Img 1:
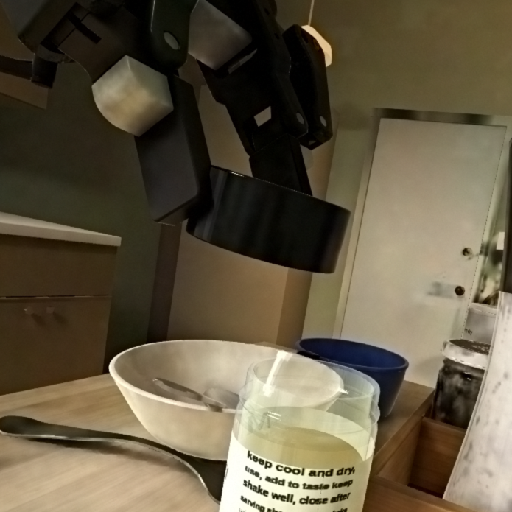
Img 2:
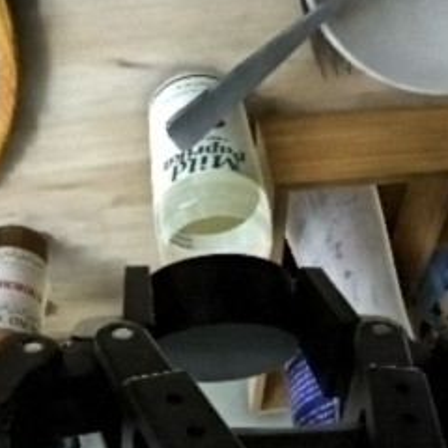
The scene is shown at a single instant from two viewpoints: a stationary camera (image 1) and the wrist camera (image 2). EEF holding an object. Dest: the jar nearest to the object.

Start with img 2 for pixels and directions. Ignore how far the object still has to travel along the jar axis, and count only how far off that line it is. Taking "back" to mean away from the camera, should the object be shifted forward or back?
back
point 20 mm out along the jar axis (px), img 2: [222, 294]
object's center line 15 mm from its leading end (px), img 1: [275, 206]

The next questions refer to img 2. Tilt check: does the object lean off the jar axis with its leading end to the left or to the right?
right

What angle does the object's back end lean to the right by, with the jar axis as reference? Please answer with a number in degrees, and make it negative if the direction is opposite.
-2
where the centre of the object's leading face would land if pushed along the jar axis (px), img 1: [246, 358]
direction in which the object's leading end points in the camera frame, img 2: [0.02, -0.82, 0.57]
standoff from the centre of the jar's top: 37.0 mm
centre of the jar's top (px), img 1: [315, 375]
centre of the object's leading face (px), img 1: [263, 251]
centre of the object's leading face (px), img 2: [215, 294]
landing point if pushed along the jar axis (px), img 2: [205, 208]

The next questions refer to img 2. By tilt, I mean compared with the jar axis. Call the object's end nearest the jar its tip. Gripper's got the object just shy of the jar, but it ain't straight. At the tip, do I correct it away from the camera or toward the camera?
Away
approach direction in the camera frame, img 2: [0.02, -0.74, 0.67]

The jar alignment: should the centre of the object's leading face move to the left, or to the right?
right
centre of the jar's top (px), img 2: [216, 251]

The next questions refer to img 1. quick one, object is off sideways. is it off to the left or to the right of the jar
to the left

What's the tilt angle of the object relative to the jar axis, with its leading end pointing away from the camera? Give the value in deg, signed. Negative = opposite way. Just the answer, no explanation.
5
